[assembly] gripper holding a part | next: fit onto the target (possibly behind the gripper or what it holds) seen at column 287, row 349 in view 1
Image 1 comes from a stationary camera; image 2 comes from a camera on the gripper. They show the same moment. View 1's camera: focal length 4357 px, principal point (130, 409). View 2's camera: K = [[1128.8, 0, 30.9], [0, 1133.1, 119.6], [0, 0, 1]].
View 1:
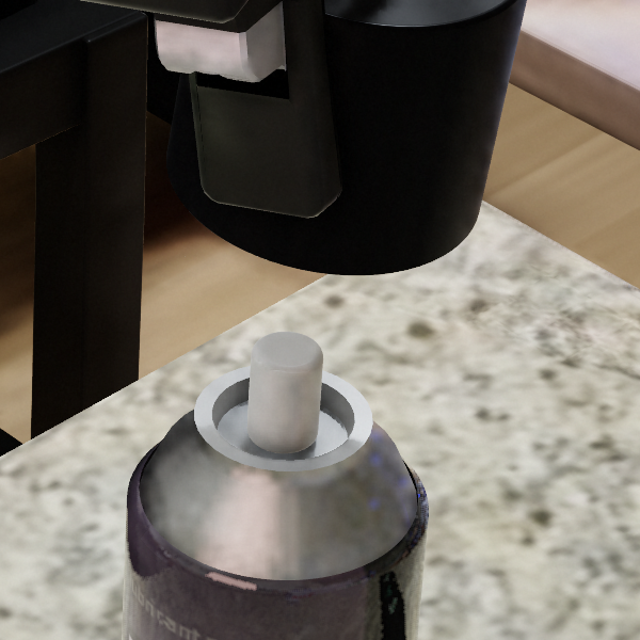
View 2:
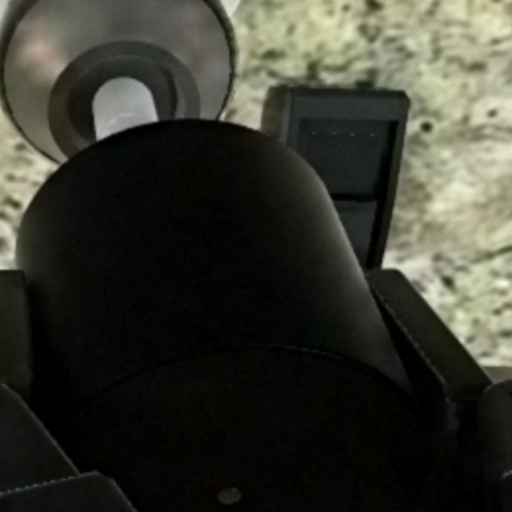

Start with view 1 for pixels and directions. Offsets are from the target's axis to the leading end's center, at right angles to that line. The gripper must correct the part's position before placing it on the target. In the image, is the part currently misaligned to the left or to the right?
To the right
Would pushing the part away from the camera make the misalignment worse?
Yes
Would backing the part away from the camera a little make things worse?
Yes
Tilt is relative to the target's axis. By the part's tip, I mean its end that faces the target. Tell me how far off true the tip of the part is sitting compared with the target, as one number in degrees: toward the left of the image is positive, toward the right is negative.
6.0°
